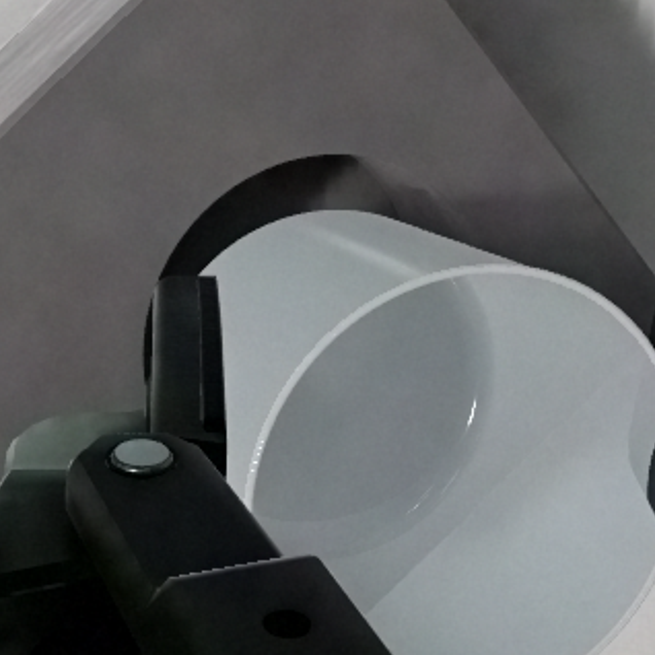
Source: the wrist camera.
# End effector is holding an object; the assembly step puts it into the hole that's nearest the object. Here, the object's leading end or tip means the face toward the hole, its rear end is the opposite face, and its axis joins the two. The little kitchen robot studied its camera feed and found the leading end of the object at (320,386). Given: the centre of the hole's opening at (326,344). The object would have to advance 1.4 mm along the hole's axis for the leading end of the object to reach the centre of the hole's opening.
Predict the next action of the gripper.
Shift the object 1 mm to the right and 5 mm toward the top of the picture. Then guide it straight in.
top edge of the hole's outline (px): (329,154)
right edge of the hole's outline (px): (497,330)
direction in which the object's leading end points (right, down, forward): [-0.27, -0.29, 0.92]
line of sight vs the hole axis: 25°
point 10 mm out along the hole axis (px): (354,364)
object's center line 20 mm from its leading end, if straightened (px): (380,432)
